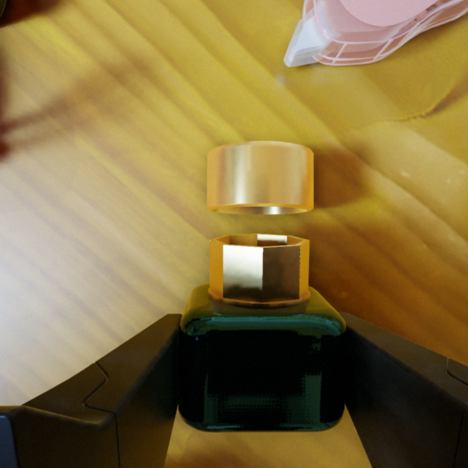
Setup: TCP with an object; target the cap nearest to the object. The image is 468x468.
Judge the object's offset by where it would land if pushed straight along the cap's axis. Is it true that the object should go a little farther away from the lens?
Yes

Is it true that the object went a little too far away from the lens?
No

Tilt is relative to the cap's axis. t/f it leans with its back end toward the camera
false

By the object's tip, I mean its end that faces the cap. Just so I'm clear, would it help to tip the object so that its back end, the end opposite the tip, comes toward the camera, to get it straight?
Yes
